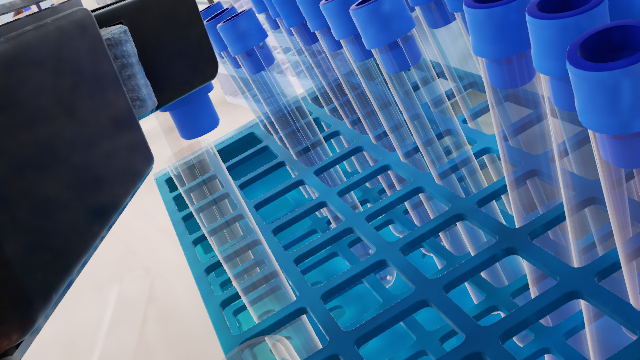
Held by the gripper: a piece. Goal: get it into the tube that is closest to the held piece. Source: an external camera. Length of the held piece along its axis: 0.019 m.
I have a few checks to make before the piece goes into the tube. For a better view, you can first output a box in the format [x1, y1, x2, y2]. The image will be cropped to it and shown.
[120, 30, 270, 180]
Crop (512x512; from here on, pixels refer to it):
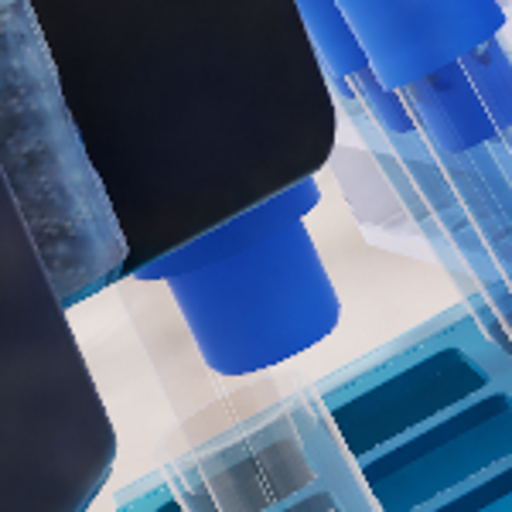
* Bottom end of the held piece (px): (279, 345)
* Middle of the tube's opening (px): (230, 416)
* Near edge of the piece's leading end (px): (289, 361)
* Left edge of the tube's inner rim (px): (164, 452)
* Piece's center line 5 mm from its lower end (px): (248, 279)
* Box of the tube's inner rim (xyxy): [164, 377, 297, 457]
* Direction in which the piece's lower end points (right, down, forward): [0.36, 0.86, 0.35]
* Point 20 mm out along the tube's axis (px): (82, 154)
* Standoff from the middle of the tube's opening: 2.3 mm
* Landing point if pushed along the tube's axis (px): (294, 374)
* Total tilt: 4 deg
